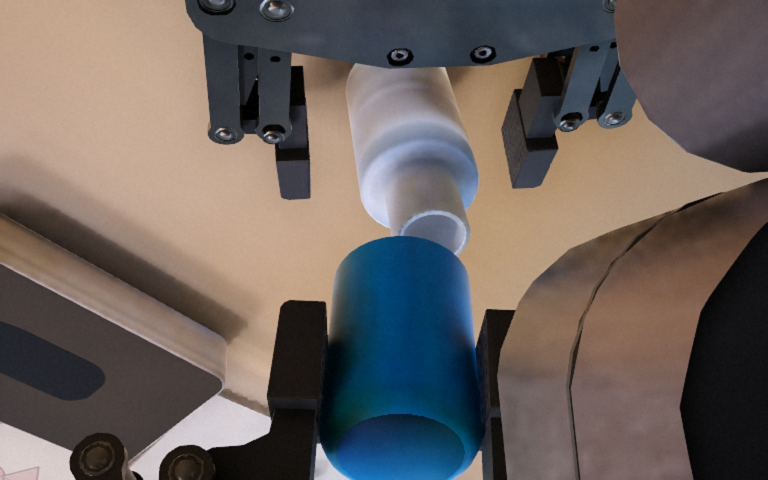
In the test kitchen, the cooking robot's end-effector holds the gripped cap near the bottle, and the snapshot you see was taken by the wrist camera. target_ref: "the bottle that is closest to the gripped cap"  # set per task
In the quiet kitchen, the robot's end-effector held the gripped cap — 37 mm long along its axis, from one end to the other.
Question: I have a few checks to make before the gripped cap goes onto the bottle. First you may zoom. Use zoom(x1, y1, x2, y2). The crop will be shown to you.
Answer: zoom(220, 60, 640, 480)
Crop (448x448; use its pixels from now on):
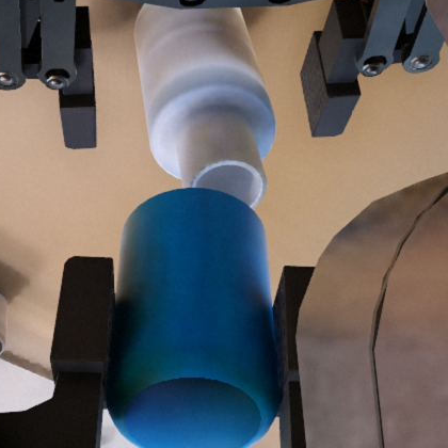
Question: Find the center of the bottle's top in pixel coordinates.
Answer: (225, 189)
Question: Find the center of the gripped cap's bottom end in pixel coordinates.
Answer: (193, 243)
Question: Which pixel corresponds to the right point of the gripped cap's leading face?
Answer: (266, 234)
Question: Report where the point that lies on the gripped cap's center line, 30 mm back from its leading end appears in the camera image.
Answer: (192, 379)
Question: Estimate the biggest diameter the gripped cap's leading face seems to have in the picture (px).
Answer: 145 px
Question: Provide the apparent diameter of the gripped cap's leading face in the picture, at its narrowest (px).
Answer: 105 px
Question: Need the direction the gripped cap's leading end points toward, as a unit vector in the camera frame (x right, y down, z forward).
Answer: [0.02, -0.65, 0.76]
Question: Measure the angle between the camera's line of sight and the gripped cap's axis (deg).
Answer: 44°
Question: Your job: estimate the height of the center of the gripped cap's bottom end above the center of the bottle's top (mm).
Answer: 13.8 mm
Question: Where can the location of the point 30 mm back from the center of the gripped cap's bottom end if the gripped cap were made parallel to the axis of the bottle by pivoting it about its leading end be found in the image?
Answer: (218, 380)
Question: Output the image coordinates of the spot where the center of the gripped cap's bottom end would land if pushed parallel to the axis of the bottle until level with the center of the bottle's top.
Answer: (184, 192)
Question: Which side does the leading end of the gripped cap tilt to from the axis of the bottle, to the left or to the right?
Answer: right
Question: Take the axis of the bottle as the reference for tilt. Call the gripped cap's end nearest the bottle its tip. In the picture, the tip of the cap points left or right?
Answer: right
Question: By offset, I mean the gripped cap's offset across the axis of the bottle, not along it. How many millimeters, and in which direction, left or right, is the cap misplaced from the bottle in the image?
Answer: 7.8 mm, left
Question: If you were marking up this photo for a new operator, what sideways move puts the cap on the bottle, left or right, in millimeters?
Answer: Right, 7.8 mm
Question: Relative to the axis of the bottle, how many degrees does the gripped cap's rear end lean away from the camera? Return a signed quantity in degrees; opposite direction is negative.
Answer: -2
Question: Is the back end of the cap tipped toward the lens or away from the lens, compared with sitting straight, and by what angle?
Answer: Toward the lens, 2°
